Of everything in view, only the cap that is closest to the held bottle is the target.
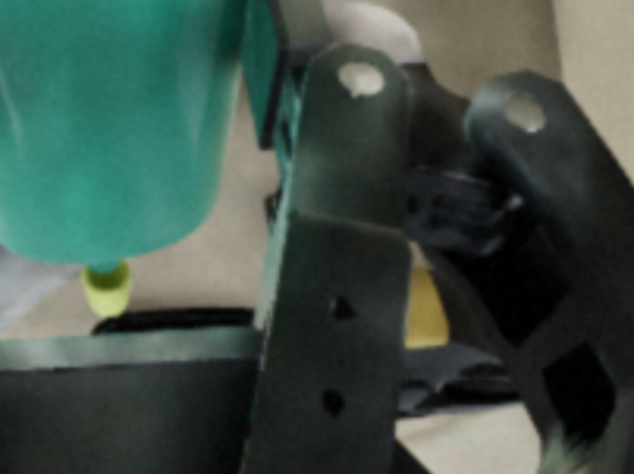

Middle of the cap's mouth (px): (106, 272)
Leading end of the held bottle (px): (102, 256)
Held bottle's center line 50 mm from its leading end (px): (93, 134)
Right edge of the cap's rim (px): (126, 270)
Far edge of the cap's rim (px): (104, 255)
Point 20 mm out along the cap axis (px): (101, 227)
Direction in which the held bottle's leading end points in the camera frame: [0.02, 0.43, 0.90]
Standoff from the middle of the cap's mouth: 14.6 mm
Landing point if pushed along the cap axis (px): (105, 287)
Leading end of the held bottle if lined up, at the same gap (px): (103, 240)
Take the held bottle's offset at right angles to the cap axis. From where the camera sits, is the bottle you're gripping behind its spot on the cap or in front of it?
In front
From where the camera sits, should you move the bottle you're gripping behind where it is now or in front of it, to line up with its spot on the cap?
Behind
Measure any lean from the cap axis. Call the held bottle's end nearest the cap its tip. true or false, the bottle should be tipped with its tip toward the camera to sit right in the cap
true
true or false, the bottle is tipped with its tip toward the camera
false
